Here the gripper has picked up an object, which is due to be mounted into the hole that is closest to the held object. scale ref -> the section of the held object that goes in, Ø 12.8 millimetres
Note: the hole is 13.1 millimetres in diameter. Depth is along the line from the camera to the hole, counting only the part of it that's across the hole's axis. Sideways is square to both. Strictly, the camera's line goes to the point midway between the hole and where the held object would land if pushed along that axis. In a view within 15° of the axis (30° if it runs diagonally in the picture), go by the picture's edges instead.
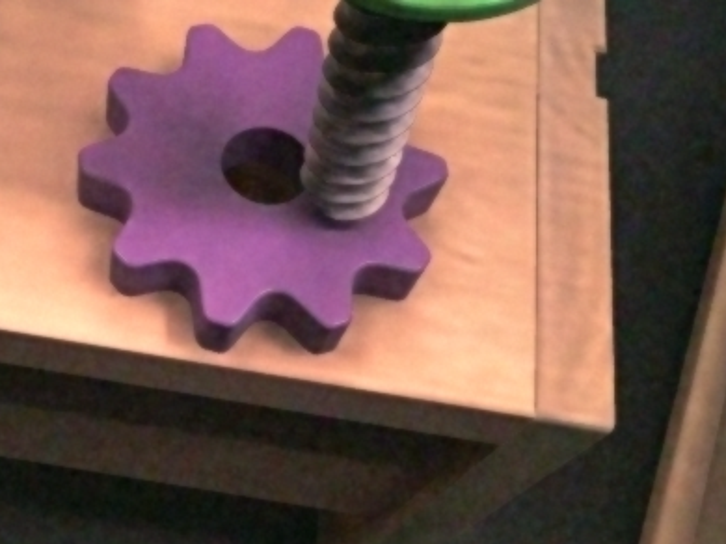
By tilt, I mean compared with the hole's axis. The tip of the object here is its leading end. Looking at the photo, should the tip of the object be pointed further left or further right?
It should be pointed further left.
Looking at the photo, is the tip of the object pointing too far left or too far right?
It's pointing too far right.
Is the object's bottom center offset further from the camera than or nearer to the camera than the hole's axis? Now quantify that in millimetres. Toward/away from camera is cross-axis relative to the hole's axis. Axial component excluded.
1 mm nearer
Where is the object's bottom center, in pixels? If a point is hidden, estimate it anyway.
(348, 189)
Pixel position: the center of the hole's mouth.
(266, 164)
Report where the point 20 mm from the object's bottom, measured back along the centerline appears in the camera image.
(377, 87)
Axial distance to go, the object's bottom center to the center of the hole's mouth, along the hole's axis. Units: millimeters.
2 mm
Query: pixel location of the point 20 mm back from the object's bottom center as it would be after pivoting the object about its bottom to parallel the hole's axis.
(391, 93)
